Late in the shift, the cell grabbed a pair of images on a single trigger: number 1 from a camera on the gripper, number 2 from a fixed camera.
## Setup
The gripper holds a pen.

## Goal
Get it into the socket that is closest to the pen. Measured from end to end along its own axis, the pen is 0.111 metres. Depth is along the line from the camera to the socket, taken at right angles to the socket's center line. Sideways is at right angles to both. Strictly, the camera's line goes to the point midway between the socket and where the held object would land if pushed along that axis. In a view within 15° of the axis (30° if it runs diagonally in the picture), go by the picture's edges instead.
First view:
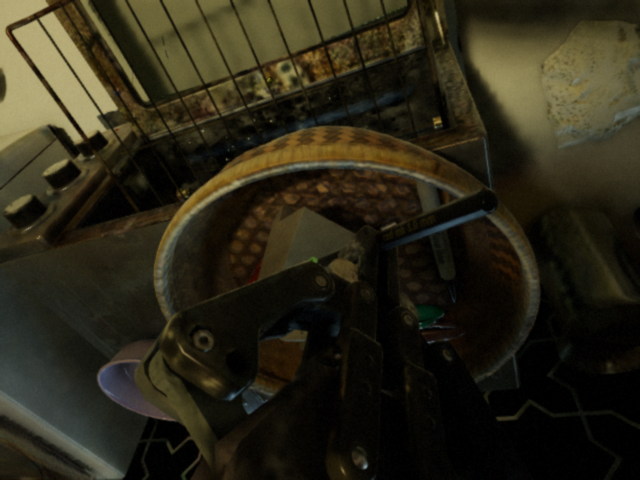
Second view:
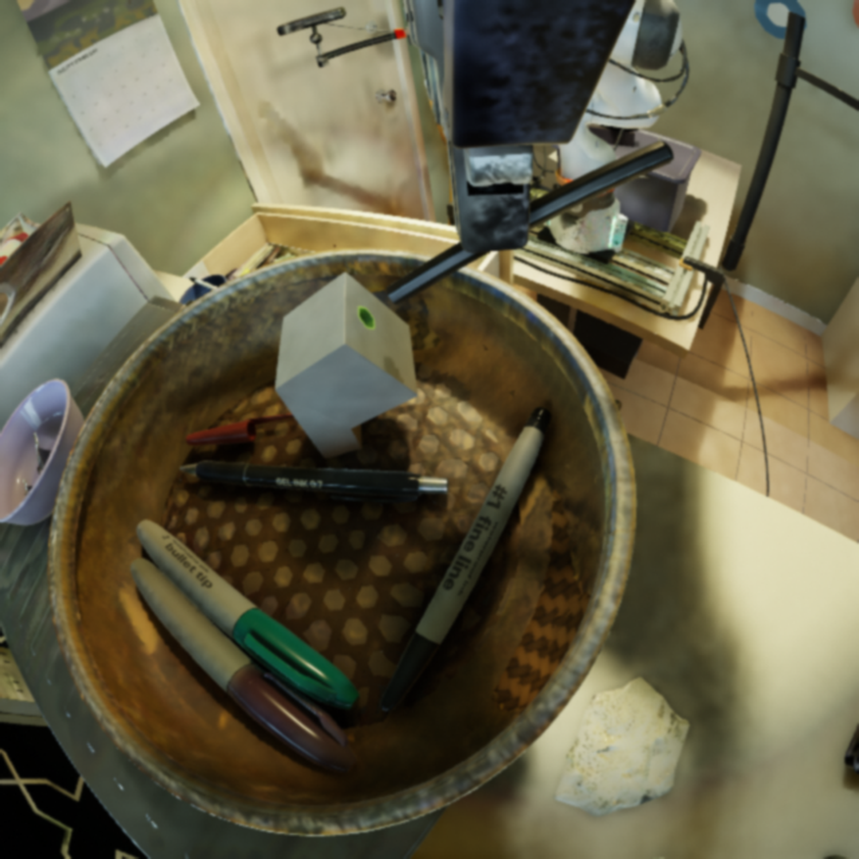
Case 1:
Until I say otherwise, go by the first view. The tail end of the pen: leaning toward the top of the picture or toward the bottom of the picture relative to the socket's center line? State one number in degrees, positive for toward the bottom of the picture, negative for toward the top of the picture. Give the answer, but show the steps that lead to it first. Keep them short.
Leading end at x=324, y=263
50 mm back along its center line: x=378, y=242
If it were straight, that would be at x=380, y=243
The difference has a component of 1.9 px toward the top of the picture
At about 2.35 px/mm, that's 1.9 / 2.35 = 0.8 mm
Its tail end leans asin(0.8 / 50) = 1° that way, so its leading end points toward the bottom of the picture
Answer: -1
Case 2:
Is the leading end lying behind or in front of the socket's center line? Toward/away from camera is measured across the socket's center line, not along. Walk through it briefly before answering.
The first view: leading end at x=324, y=263, socket at x=314, y=266
The second view: leading end at x=393, y=296, socket at x=366, y=317
Let g be the gap along the axis, d the offset away from the first view's camera, and s the offset downward in the first view
s ≈ 0.1 mm
In the first view it looks 5.3 mm out along the axis: 0.49 g + 0.87 d = 5.3
In the second view it looks 12.3 mm out along the axis: 0.89 g - 0.09 d - 0.44 s = 12.3
Solving: g = 13.7 mm, d = -1.6 mm
Answer: In front
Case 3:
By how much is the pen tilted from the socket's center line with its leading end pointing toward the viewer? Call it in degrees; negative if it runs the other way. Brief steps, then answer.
If it were straight, the pen would be seen about 31° from end-on
It's seen about 30° from end-on
Its tail end leans 31 - 30 = 1° toward the viewer, so its leading end points away from the viewer
Answer: -1
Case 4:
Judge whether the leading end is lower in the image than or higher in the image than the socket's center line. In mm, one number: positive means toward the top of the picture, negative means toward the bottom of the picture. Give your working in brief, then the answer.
Leading end at x=324, y=263, socket at x=314, y=266
Gap along the axis ≈ 13.7 mm
Pushed straight in, it lands at x=312, y=267
Its miss has a component of 0.2 px toward the bottom of the picture
Scale that way ≈ 1.8 px/mm
Offset = 0.2 / 1.8 = 0.1 mm
Answer: -0.1
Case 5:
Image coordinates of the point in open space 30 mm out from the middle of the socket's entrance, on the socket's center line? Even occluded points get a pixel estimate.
x=342, y=256
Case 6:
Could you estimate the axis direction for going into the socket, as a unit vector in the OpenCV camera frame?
[-0.48, 0.21, 0.85]
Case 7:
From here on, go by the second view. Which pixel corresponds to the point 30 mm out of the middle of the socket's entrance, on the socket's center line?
x=432, y=278
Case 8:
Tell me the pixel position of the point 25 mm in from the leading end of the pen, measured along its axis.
x=451, y=260
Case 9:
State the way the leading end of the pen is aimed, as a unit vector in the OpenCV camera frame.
[-0.82, 0.38, 0.43]
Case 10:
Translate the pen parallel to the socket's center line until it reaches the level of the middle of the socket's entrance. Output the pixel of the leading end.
x=364, y=314
